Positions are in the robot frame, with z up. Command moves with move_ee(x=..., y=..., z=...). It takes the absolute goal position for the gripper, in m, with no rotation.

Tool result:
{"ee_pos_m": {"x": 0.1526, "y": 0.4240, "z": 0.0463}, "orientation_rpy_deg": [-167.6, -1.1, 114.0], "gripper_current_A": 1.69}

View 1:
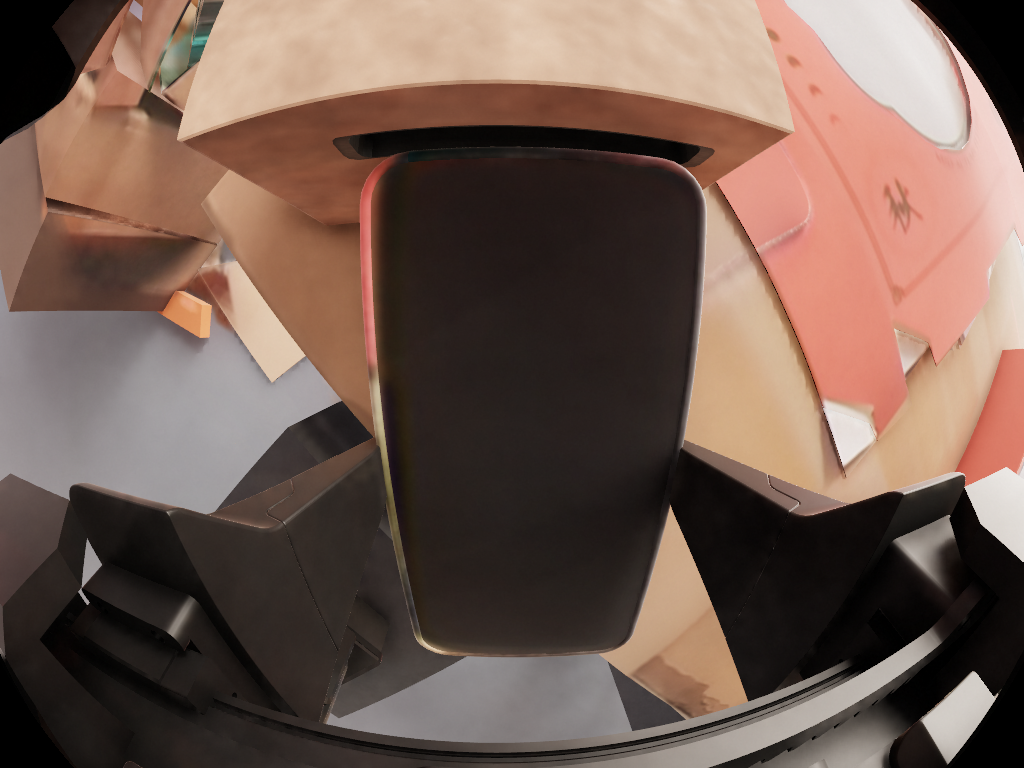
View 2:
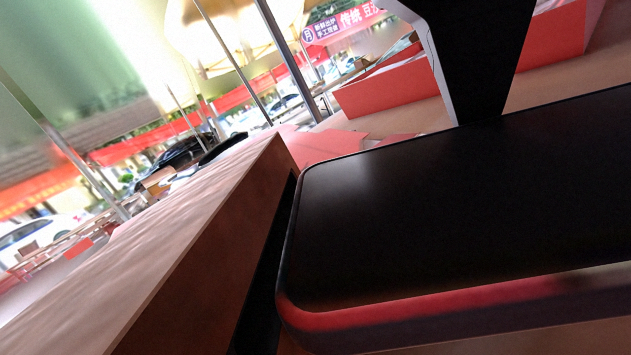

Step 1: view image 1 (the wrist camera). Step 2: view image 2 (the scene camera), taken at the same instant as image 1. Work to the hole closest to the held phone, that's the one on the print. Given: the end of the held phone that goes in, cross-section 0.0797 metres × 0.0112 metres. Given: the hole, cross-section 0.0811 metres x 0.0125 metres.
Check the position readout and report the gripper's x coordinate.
0.1526
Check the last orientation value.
[-167.6, -1.1, 114.0]
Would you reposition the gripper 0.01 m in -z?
move_ee(x=0.1526, y=0.4240, z=0.0363)
